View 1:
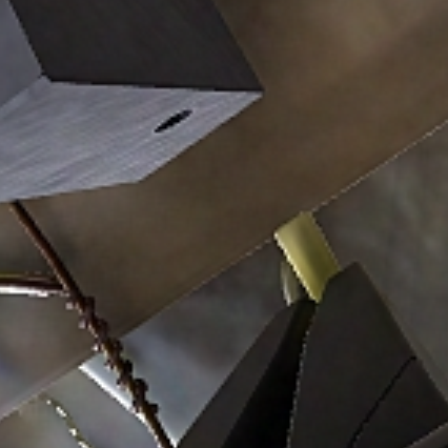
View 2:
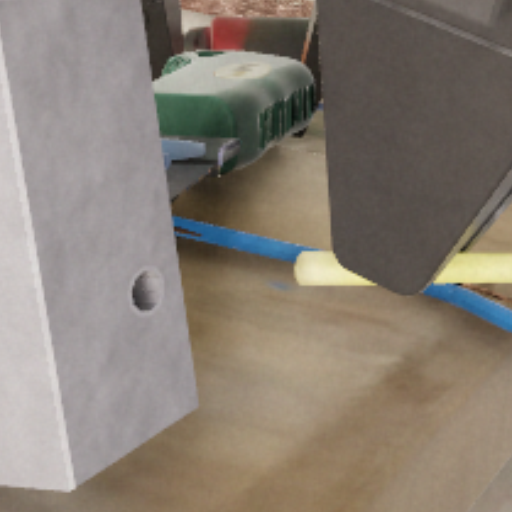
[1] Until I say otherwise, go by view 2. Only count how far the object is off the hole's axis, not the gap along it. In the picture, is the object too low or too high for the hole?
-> It's too high in the picture.
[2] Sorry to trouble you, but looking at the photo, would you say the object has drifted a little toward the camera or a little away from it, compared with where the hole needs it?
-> away
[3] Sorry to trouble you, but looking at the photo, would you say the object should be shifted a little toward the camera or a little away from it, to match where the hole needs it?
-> toward
